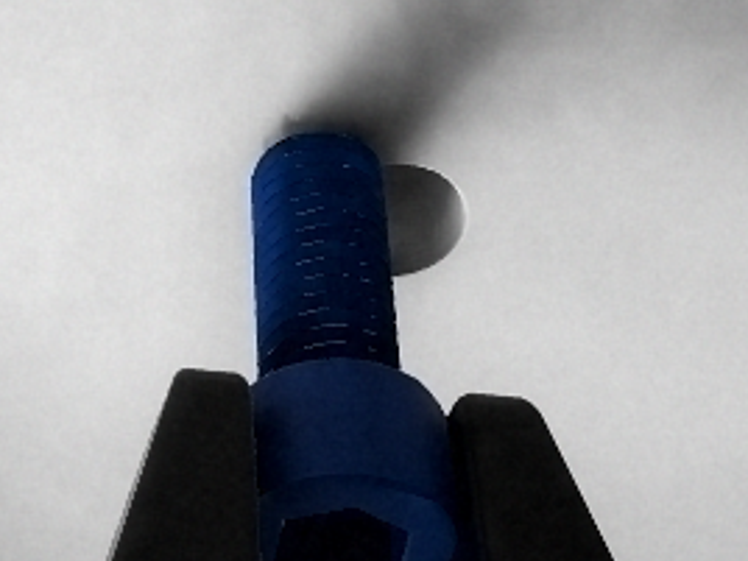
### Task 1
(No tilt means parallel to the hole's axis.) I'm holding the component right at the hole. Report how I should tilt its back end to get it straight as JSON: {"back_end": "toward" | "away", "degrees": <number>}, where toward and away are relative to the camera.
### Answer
{"back_end": "toward", "degrees": 4}

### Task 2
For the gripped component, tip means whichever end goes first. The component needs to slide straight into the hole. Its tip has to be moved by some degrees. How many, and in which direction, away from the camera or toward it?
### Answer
4 degrees, away from the camera.

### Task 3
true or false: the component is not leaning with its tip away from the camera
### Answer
true

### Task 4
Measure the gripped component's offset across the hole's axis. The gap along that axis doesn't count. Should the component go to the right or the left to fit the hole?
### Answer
It should go to the right.

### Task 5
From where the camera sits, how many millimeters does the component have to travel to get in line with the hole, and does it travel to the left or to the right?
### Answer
4.4 mm, to the right

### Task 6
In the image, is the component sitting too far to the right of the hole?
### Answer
No

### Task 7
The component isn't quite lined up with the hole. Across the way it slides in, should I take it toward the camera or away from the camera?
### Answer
away

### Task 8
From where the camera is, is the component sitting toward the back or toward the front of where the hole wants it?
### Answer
front

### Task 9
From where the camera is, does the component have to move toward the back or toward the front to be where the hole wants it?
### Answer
back

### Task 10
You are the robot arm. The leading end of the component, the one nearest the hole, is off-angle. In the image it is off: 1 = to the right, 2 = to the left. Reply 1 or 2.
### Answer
1
